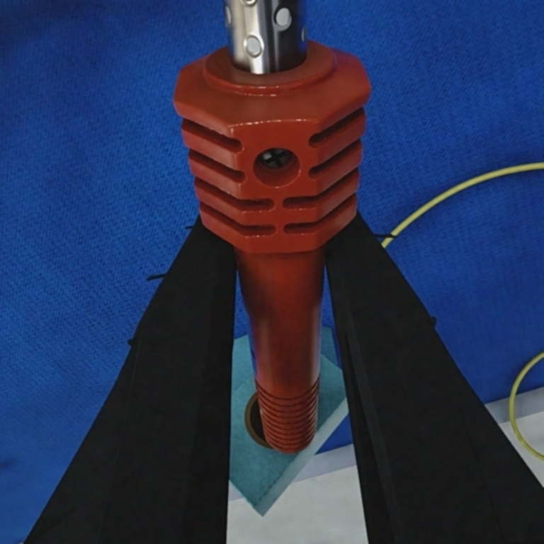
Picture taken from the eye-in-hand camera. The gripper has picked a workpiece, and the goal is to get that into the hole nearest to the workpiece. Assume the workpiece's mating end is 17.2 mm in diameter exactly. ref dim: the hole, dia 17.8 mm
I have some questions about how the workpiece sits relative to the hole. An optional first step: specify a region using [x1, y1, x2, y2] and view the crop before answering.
[170, 250, 440, 520]
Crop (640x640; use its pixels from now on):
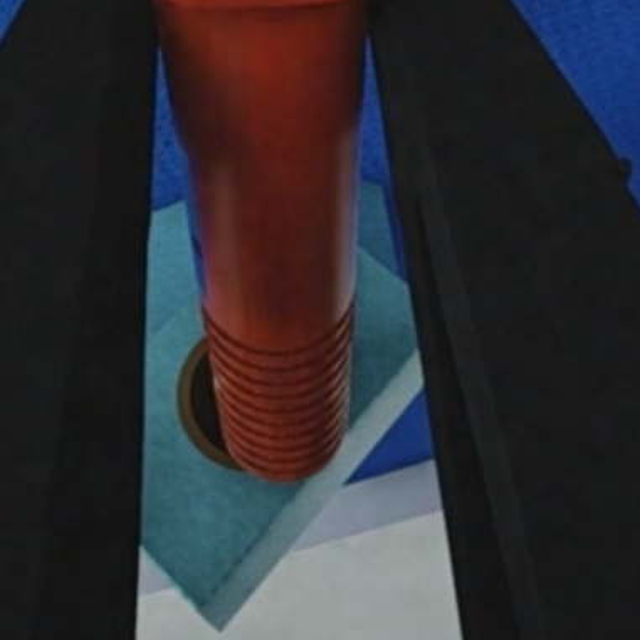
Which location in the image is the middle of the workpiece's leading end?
(283, 421)
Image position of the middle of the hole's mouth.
(251, 392)
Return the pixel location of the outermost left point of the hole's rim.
(189, 393)
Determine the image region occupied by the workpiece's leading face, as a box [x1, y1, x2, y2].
[221, 362, 347, 484]
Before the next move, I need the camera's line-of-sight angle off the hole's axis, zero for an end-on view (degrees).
15°
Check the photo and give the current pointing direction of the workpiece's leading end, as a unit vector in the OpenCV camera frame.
[0.05, 0.69, 0.72]
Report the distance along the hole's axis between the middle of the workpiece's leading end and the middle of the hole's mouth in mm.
Unclear from nearly end-on: roughly 0 to 15 mm. A look from the side would help.
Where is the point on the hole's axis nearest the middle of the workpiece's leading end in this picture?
(248, 376)
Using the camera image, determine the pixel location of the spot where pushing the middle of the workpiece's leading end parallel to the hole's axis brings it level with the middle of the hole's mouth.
(285, 435)
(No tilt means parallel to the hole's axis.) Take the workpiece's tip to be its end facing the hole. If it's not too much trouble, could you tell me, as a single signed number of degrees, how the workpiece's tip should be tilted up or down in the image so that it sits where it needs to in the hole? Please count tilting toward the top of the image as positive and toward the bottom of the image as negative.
+11°
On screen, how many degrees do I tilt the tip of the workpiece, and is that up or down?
11°, up
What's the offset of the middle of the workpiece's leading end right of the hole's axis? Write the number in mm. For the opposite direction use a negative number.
5
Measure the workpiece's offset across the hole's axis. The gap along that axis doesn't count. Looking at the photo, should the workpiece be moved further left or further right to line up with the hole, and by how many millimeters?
Further left, 5 mm
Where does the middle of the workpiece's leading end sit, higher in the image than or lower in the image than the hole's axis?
lower
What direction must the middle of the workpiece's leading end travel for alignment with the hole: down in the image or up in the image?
up
